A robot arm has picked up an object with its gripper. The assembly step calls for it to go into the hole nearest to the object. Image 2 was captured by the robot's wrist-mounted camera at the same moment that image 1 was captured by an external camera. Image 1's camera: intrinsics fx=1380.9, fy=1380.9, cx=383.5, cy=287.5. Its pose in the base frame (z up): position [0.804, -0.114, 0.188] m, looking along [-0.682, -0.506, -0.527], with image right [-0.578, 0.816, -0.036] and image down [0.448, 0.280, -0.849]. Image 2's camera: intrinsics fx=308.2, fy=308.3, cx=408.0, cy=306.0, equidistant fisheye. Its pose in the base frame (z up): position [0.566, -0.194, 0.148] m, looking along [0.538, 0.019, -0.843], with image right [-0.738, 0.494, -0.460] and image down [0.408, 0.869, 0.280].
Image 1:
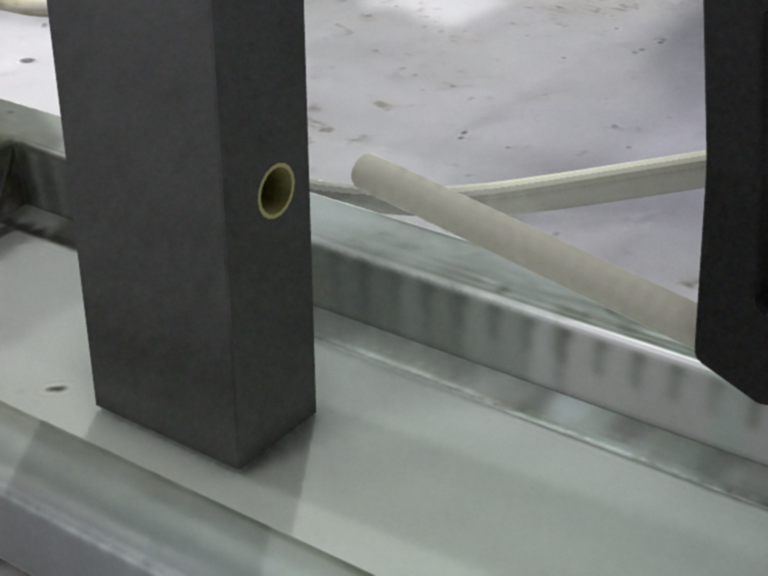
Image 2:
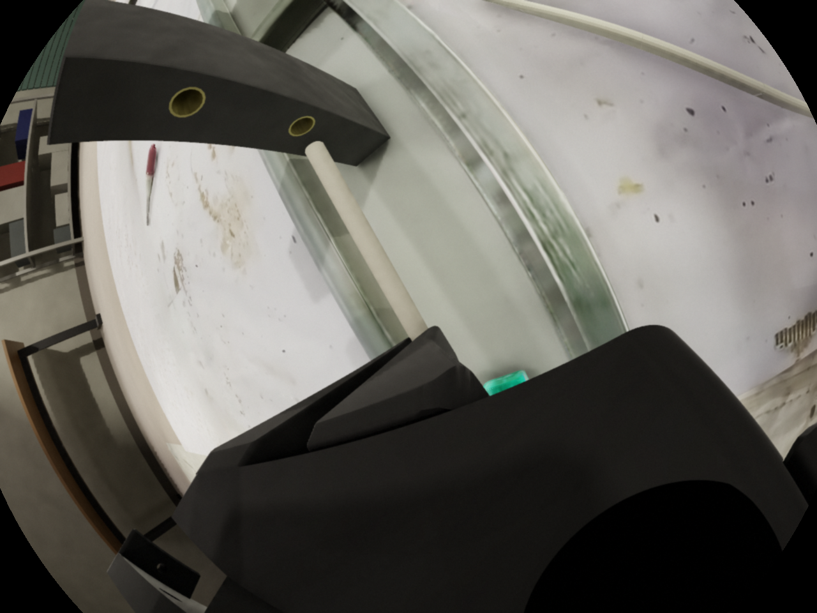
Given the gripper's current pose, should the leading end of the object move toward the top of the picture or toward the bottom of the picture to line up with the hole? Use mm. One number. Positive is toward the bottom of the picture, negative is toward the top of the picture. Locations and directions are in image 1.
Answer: 9

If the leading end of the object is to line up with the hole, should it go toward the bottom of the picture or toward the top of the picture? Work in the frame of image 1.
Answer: Down

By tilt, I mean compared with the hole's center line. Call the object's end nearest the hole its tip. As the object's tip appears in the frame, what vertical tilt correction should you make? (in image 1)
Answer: Tip tilted down

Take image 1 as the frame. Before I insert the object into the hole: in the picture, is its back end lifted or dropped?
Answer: Dropped

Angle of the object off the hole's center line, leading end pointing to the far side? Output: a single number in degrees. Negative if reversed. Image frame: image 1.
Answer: -0.1
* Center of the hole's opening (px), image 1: (276, 190)
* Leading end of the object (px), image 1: (361, 169)
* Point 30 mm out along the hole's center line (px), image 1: (402, 230)
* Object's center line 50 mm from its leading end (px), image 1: (584, 274)
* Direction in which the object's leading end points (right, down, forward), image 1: [-0.77, -0.40, 0.49]
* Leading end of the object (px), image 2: (313, 146)
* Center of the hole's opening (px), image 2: (301, 126)
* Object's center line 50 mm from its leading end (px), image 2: (383, 270)
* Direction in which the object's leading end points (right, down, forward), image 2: [-0.49, -0.86, -0.15]
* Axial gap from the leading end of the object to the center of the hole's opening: 18 mm
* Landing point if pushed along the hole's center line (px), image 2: (295, 114)
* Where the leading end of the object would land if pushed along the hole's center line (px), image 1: (289, 147)
